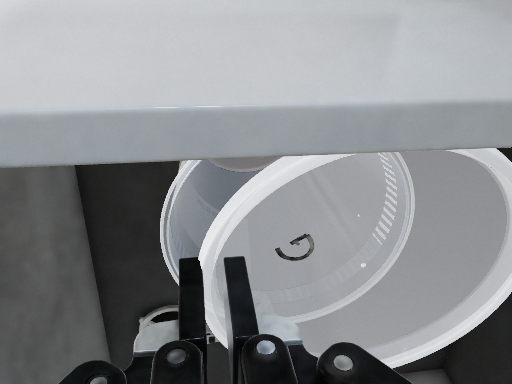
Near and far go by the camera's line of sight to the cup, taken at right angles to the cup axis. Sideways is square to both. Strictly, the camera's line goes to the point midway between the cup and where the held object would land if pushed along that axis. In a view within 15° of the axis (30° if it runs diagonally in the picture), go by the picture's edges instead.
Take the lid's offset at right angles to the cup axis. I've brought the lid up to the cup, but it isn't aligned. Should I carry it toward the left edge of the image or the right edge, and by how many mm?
The left edge, 21 mm
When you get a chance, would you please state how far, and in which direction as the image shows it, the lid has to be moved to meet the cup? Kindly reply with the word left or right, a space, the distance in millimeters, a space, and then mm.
left 21 mm
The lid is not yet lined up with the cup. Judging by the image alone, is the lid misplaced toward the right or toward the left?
Toward the right
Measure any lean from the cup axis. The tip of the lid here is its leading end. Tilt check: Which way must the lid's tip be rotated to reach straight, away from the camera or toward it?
The tip must be rotated 5° away from the camera.
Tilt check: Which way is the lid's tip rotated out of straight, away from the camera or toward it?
The tip is rotated 5° toward the camera.
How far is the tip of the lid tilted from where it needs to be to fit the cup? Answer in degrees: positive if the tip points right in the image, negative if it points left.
+3°
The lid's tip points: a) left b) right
b
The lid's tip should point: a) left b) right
a
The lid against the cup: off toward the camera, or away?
toward the camera
